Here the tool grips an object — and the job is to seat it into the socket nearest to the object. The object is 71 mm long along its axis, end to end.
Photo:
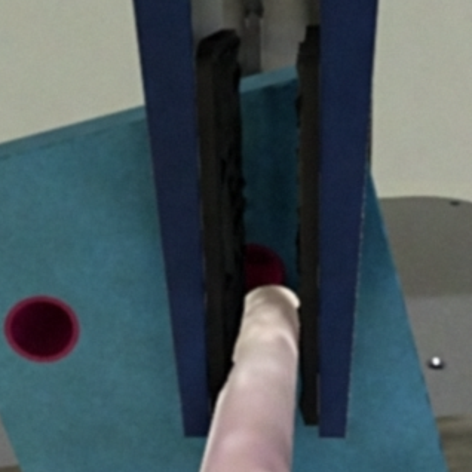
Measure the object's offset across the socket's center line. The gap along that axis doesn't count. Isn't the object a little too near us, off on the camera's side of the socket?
No
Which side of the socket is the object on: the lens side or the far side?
the far side
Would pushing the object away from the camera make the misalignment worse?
Yes
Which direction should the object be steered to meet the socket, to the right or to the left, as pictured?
It should be steered to the left.
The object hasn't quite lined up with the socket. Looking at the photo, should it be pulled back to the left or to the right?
It should be pulled back to the left.
